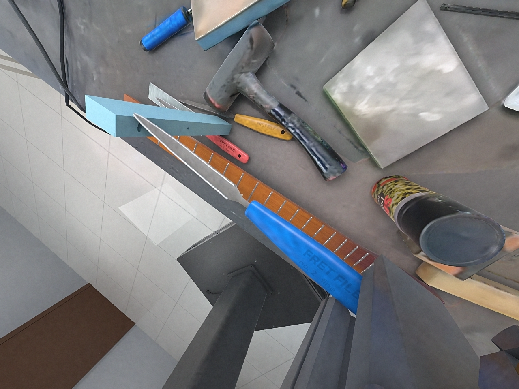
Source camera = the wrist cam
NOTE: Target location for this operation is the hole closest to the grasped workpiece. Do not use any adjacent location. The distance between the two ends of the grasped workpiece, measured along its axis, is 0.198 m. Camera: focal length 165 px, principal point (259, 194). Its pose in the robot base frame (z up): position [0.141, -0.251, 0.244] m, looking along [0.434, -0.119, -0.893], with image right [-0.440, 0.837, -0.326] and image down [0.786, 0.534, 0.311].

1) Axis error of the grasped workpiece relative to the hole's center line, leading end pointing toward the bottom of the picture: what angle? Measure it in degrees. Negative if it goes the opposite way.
-5

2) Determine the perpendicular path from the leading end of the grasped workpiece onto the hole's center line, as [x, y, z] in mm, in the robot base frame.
[9.3, 0.0, -5.7]

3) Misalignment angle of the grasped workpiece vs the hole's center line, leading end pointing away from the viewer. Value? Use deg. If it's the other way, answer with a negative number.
8

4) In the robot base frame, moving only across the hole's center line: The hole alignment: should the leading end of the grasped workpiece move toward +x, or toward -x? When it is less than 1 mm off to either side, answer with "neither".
+x

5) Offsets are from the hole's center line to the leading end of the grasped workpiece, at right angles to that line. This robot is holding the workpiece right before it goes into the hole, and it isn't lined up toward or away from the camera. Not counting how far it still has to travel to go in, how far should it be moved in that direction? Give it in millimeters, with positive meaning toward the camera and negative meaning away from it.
-9.4 mm

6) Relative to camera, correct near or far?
Far

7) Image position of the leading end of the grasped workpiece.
(134, 114)

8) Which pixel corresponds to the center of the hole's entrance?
(139, 126)

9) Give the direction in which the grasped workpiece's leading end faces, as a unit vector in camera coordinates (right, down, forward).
[-0.76, -0.59, 0.26]

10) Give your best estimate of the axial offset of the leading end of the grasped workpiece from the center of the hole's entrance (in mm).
0.9

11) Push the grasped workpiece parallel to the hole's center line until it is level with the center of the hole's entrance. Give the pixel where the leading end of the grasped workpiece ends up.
(133, 113)

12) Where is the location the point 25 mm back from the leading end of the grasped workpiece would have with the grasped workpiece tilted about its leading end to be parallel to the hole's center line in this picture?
(160, 131)
